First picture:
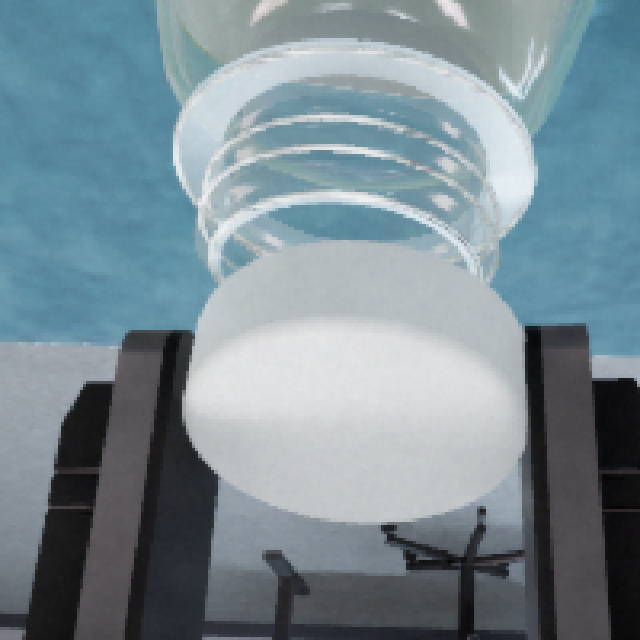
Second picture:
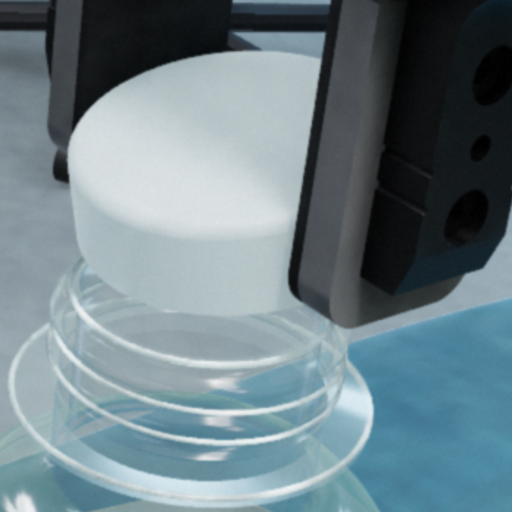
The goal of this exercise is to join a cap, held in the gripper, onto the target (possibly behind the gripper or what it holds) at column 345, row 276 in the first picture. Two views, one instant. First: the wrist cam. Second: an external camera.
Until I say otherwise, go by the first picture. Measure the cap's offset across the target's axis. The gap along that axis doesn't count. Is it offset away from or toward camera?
Away
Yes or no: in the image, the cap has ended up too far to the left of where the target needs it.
No
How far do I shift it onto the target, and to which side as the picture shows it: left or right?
2.6 mm to the left
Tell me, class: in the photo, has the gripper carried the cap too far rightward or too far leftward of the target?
It has carried it too far rightward.
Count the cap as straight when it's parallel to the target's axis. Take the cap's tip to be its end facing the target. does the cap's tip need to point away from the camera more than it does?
no
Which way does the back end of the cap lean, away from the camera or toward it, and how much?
Toward the camera, 13 degrees.
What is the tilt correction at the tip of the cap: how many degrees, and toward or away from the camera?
13° toward the camera
